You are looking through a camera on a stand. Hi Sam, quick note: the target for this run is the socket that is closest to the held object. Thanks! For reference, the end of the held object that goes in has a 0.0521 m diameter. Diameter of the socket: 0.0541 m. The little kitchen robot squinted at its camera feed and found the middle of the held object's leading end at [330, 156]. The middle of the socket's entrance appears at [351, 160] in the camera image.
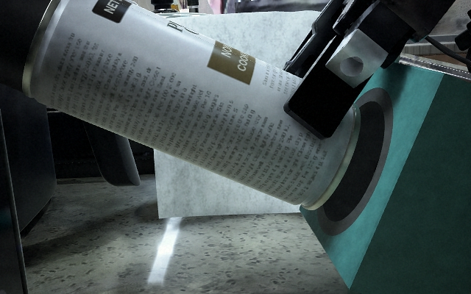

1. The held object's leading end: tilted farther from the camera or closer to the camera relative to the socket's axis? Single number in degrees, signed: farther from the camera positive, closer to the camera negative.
-0.9
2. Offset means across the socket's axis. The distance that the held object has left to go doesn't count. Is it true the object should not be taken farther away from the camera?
Yes
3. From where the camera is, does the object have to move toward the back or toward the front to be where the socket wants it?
front
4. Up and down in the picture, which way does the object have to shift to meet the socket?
Up
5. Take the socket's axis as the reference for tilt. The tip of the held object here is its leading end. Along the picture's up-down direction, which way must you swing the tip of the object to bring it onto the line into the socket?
Upward
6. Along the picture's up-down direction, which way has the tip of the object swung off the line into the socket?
Downward
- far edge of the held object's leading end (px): [315, 150]
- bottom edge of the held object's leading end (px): [308, 209]
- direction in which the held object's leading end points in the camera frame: [0.91, 0.38, 0.16]
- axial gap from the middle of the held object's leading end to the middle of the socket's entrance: 6.2 mm
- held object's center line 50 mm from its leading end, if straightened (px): [224, 119]
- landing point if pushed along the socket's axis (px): [343, 161]
